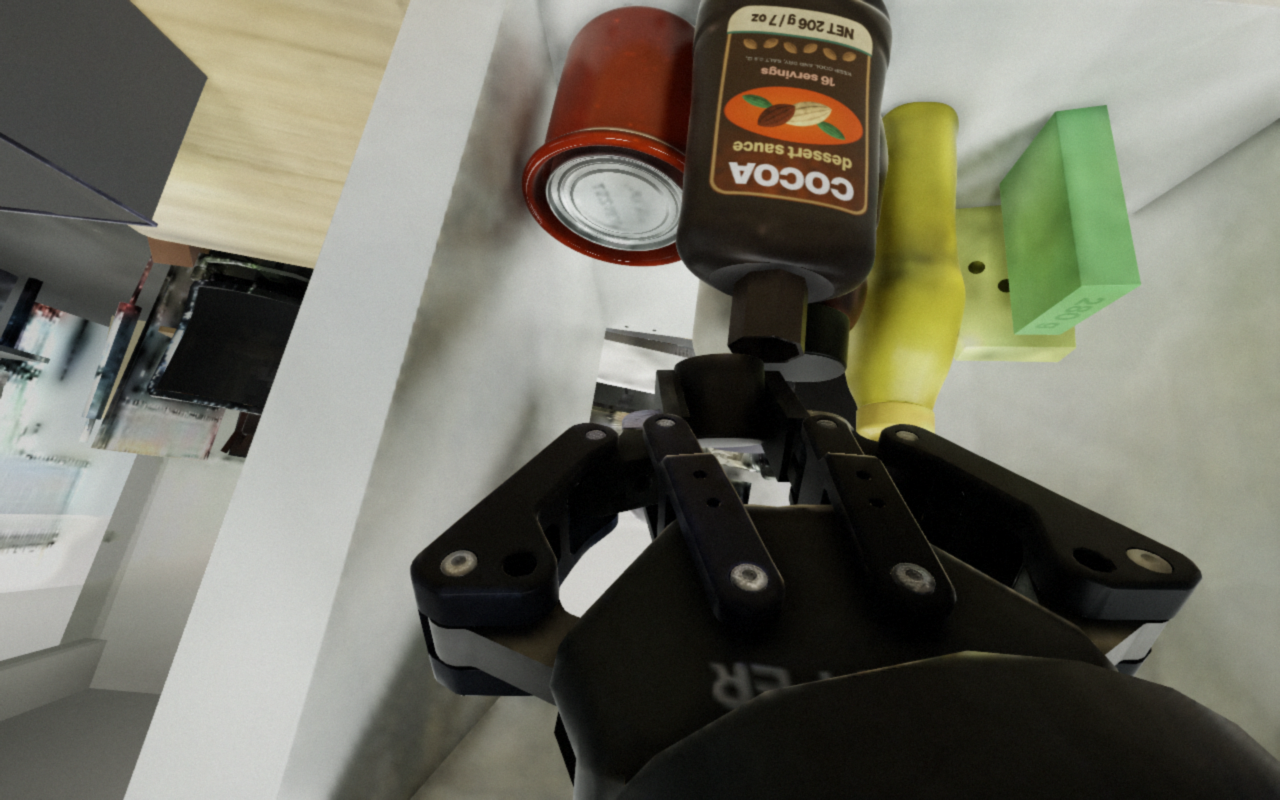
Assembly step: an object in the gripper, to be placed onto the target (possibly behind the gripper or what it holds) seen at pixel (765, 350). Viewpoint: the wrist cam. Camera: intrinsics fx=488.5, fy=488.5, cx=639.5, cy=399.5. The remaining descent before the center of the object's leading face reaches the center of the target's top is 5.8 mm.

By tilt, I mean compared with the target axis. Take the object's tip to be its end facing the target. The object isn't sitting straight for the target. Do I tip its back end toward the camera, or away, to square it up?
Toward

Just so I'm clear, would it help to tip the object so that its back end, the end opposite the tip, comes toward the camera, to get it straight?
Yes

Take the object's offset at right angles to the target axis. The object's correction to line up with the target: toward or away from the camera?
Toward

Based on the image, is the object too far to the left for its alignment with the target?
Yes

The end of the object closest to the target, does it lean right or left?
It leans left.

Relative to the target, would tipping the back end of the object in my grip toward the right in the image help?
No

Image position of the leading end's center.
[718, 365]

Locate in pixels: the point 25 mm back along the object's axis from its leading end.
[720, 438]

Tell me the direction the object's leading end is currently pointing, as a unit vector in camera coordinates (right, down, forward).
[0.01, -0.98, 0.20]

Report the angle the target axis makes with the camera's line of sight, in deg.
68 deg

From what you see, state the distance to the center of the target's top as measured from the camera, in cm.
16.8 cm

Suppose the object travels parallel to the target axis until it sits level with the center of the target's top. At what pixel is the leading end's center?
[720, 349]
